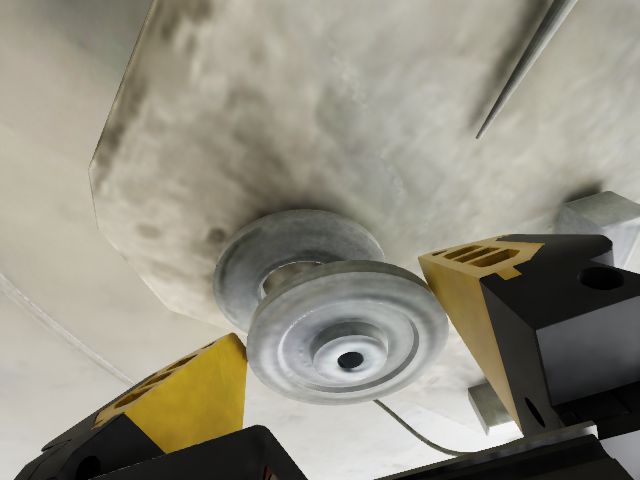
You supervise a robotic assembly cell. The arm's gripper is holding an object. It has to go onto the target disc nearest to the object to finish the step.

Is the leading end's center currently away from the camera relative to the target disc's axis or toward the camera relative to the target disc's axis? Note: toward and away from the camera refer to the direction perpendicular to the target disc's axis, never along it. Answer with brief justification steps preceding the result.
Leading end at (346,337), target disc at (304,296)
Gap along the axis ≈ 24.9 mm
Pushed straight on, it lands at (339,300)
Its miss has a component of 8.7 px away from the camera
Scale that way ≈ 1.2 px/mm
Offset = 8.7 / 1.2 = 7.2 mm
Final answer: away
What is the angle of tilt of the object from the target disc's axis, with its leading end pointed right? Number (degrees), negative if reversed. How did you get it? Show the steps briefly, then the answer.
Leading end at (346,337)
10 mm back along its center line: (349,354)
If it were straight, that would be at (349,355)
The difference has a component of 0.3 px left
At about 2.08 px/mm, that's 0.3 / 2.08 = 0.1 mm
Its tail end leans asin(0.1 / 10) = 1° that way, so its leading end points right
Final answer: 1
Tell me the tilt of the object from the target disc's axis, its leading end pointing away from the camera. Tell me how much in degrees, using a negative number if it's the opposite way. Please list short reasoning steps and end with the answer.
If it were straight, the object would be seen about 56° from end-on
It's seen about 52° from end-on
Its tail end leans 56 - 52 = 4° toward the camera, so its leading end points away from the camera
Final answer: 4
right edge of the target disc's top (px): (386,285)
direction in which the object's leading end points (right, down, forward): [-0.07, -0.53, 0.85]
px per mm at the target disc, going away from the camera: 1.2
